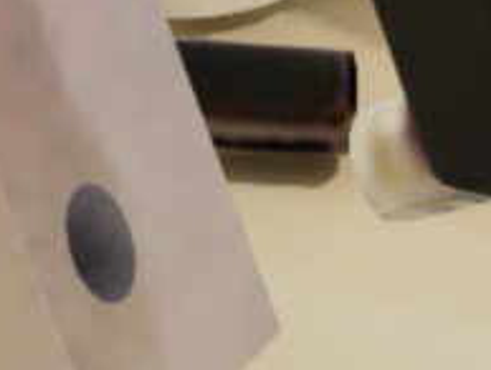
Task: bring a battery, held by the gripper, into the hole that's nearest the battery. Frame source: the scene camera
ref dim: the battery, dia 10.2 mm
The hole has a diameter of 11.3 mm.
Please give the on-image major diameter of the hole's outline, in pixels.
122
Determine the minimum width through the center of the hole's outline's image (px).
63
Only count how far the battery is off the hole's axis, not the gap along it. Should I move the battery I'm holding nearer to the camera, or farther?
I should move it nearer.
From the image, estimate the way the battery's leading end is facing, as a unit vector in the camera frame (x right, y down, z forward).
[-0.83, 0.25, 0.49]
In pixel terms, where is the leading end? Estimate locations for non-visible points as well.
[364, 171]
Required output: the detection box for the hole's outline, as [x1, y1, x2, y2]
[65, 183, 135, 303]
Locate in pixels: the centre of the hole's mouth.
[101, 243]
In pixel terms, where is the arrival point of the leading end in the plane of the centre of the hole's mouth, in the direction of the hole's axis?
[105, 242]
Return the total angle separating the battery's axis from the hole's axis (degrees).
0
